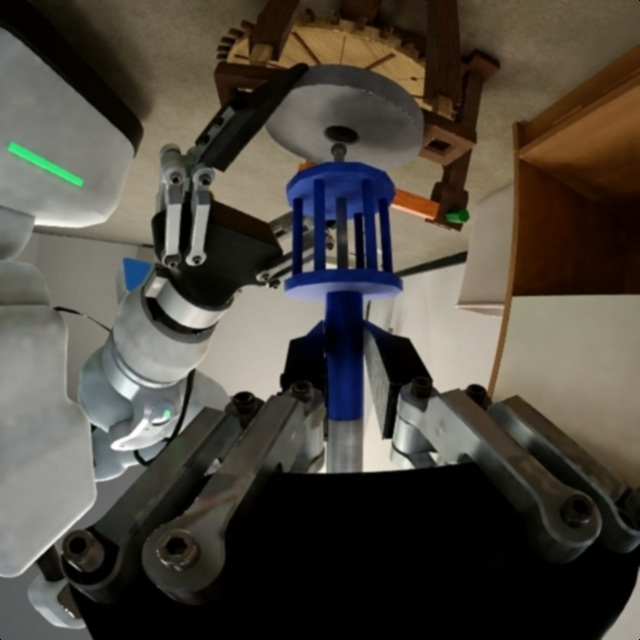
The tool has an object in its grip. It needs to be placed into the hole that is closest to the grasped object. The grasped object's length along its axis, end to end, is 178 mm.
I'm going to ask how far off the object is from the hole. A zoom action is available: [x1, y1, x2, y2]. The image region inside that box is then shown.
[290, 110, 390, 210]
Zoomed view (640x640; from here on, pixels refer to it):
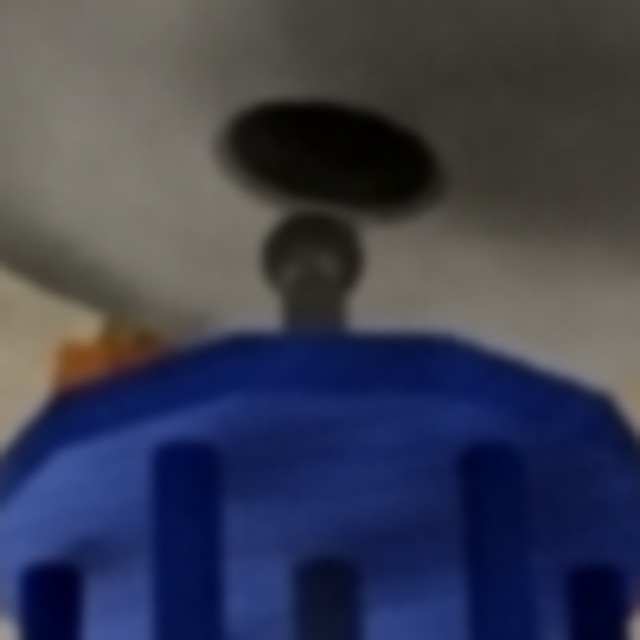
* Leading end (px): (310, 220)
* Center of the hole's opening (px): (329, 164)
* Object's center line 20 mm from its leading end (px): (319, 431)
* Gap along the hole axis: 5.4 mm
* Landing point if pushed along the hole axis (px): (322, 165)
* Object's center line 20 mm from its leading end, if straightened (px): (263, 440)
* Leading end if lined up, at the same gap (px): (317, 219)
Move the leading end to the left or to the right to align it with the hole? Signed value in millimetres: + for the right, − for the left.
+0.5
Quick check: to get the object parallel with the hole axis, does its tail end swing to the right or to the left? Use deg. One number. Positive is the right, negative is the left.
-11.3
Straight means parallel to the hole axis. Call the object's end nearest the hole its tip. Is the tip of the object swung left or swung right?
It's swung left.
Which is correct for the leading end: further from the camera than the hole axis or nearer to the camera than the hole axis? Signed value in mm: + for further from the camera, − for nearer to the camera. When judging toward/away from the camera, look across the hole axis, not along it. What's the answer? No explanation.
+0.3
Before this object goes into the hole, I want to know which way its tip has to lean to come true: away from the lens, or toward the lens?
Toward the lens
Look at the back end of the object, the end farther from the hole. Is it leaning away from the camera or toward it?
Toward it
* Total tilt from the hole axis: 13.5°
